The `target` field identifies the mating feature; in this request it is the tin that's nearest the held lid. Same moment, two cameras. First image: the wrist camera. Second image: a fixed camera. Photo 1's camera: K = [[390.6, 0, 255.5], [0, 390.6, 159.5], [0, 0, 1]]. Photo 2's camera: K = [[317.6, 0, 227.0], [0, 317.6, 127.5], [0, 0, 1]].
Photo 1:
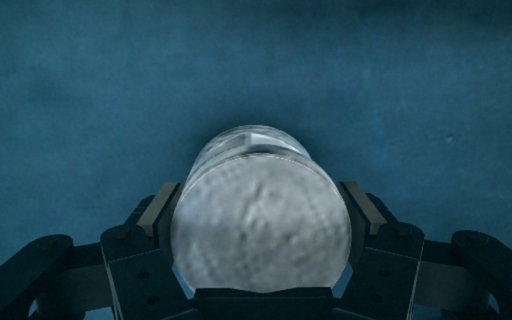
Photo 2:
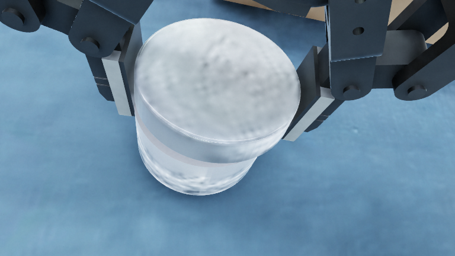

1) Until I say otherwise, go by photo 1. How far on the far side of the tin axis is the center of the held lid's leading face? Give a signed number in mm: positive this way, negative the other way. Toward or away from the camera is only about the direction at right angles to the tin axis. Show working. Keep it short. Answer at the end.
Photo 1: leading end at [260, 227], tin at [254, 219]
Photo 2: leading end at [215, 93], tin at [208, 100]
Let g be the gap along the axis, d the offset away from photo 1's camera, and s the offset to the right in photo 1
s ≈ 2.3 mm
In photo 1 it looks 2.7 mm out along the axis: 0.44 g + 0.9 d - 0.02 s = 2.7
In photo 2 it looks 3.3 mm out along the axis: 0.57 g - 0.82 d + 0.09 s = 3.3
Solving: g = 5.8 mm, d = 0.2 mm
Final answer: 0.2
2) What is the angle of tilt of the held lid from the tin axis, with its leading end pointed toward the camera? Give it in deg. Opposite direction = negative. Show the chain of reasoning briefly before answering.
Leading end at [260, 227]
10 mm back along its center line: [260, 238]
If it were straight, that would be at [261, 240]
The difference has a component of 2.2 px toward the camera
At about 2.65 px/mm, that's 2.2 / 2.65 = 0.8 mm
Its back end leans asin(0.8 / 10) = 5° that way, so its leading end points away from the camera
Final answer: -5
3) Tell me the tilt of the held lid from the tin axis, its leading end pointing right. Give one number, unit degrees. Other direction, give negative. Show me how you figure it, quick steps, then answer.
Leading end at [260, 227]
10 mm back along its center line: [260, 238]
If it were straight, that would be at [261, 240]
The difference has a component of 0.1 px left
At about 2.96 px/mm, that's 0.1 / 2.96 = 0.0 mm
Its back end leans asin(0.0 / 10) = 0° that way
Final answer: 0
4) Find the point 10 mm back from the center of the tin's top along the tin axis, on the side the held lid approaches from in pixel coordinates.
[254, 232]
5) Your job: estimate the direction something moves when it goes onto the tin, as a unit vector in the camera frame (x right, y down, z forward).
[-0.01, -0.30, 0.96]
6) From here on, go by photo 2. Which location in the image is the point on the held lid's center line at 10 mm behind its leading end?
[220, 76]
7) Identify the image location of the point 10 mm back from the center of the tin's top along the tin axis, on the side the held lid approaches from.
[211, 85]
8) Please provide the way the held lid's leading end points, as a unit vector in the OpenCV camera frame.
[-0.19, 0.55, 0.81]
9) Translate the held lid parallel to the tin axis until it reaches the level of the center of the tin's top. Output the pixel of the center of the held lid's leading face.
[213, 101]
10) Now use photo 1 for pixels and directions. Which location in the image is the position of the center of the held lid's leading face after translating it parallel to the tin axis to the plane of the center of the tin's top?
[260, 220]
